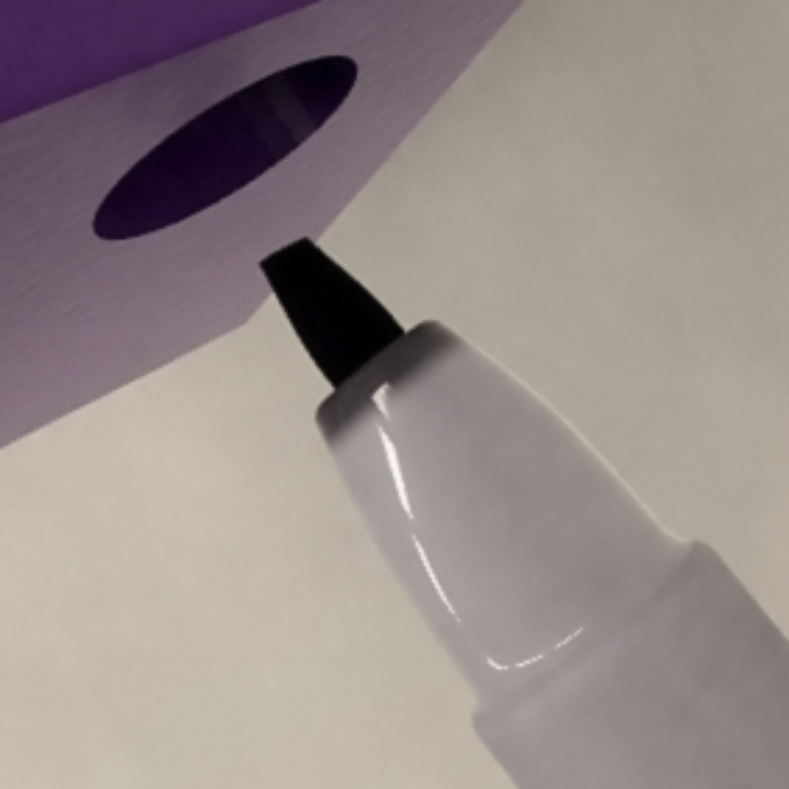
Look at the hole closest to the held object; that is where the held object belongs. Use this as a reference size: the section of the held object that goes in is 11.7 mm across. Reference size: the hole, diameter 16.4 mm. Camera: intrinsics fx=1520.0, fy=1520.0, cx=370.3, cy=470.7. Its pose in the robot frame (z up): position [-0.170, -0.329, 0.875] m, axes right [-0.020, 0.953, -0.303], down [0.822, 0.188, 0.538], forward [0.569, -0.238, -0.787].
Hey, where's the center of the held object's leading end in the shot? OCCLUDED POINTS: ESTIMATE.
[275, 241]

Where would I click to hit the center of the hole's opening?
[227, 151]

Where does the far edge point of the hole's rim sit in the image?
[247, 184]

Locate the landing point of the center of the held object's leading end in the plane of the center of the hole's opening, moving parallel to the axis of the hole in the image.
[227, 166]

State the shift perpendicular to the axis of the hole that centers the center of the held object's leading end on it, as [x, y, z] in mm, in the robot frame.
[-1.6, 0.8, 1.7]

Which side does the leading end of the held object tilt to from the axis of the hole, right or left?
left

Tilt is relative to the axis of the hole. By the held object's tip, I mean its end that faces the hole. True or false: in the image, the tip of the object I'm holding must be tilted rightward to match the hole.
True

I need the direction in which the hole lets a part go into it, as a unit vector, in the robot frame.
[-0.66, -0.68, -0.32]

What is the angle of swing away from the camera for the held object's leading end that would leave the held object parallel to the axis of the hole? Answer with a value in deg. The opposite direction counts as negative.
1

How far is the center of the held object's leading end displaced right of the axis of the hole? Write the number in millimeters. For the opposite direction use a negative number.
-0.4

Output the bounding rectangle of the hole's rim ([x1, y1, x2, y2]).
[92, 55, 357, 240]

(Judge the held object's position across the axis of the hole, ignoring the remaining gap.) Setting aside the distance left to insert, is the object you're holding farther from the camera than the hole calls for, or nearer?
Farther

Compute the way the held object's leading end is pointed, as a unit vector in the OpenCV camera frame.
[-0.62, -0.78, 0.02]

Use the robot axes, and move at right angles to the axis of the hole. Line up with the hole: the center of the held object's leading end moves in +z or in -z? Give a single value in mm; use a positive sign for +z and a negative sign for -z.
1.7

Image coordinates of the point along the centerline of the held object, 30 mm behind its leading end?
[620, 675]
